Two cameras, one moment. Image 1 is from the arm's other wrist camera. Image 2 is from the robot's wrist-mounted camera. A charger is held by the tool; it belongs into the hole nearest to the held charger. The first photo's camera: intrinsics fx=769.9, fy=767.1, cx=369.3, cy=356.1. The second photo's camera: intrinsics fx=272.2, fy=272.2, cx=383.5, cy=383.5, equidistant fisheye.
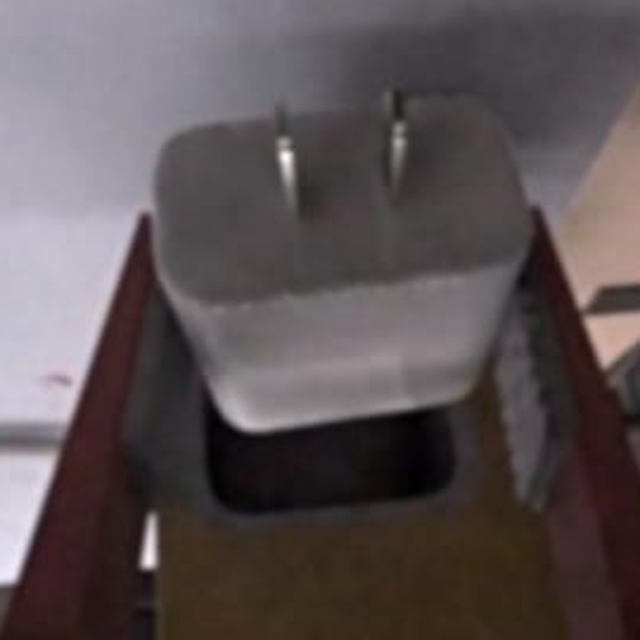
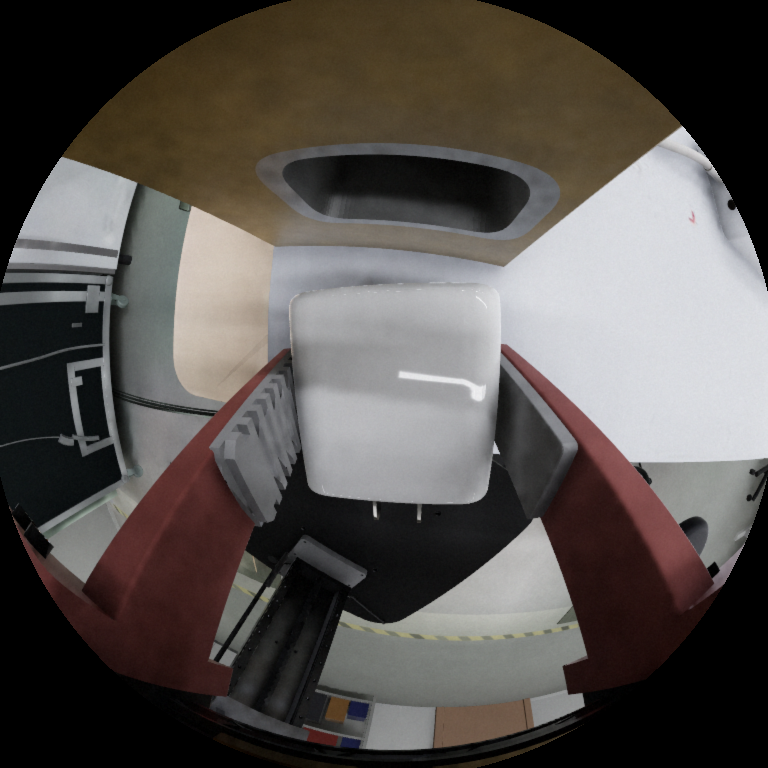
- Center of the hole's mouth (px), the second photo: [404, 195]
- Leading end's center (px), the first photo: [344, 350]
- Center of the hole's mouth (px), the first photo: [331, 429]
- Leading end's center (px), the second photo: [394, 290]
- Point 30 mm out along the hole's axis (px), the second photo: [386, 323]
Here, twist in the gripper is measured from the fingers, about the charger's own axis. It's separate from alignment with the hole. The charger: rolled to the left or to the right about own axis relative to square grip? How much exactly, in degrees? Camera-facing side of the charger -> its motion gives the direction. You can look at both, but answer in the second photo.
Left, 8°
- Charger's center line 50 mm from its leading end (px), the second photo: [398, 478]
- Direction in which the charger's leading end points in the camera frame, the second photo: [-0.03, -0.98, -0.20]
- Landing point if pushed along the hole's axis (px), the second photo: [405, 210]
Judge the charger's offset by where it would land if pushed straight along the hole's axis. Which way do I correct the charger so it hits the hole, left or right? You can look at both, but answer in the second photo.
left
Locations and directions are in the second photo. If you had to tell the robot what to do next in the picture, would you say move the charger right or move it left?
I'd say move it left.
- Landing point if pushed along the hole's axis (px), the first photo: [328, 391]
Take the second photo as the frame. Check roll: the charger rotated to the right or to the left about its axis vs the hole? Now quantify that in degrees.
Left, 1°
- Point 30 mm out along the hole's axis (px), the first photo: [355, 374]
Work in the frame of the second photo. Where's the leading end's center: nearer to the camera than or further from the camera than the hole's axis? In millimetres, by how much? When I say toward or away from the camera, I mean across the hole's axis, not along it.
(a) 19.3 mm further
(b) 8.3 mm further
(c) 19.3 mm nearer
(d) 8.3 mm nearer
b
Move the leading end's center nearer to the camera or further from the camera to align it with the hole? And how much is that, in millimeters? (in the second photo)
Nearer, 8.3 mm
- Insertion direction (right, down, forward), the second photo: [0.13, -0.97, -0.20]
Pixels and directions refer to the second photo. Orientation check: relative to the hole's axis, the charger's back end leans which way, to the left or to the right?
Right
